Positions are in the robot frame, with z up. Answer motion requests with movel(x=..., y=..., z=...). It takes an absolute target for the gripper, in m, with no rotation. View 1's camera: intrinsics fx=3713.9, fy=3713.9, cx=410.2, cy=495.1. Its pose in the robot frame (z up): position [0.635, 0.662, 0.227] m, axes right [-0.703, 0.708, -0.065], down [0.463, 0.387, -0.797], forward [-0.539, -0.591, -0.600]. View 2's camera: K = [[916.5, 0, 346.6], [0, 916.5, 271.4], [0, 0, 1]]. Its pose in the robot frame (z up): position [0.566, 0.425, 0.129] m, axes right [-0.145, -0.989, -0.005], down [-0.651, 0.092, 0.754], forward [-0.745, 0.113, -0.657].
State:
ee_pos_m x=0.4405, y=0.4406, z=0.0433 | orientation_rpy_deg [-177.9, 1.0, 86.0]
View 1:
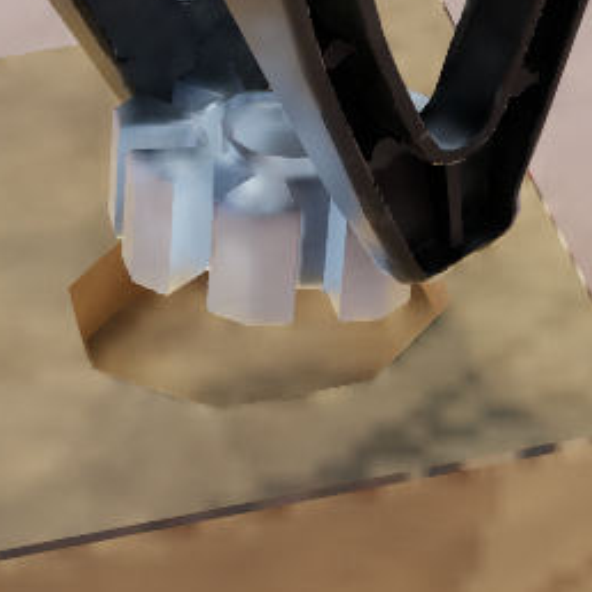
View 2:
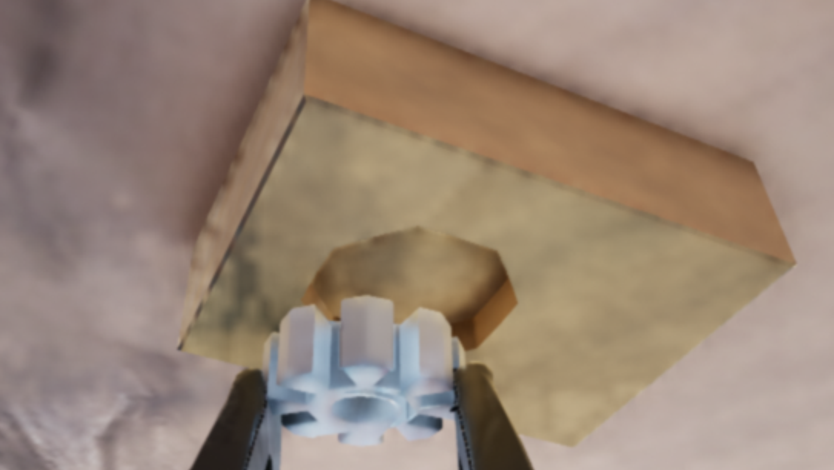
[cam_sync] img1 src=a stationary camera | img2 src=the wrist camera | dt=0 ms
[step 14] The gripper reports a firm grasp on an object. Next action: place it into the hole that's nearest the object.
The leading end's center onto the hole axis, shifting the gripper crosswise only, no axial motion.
movel(x=0.4375, y=0.4330, z=0.0433)
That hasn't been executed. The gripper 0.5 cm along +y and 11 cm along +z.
movel(x=0.4405, y=0.4456, z=0.1533)
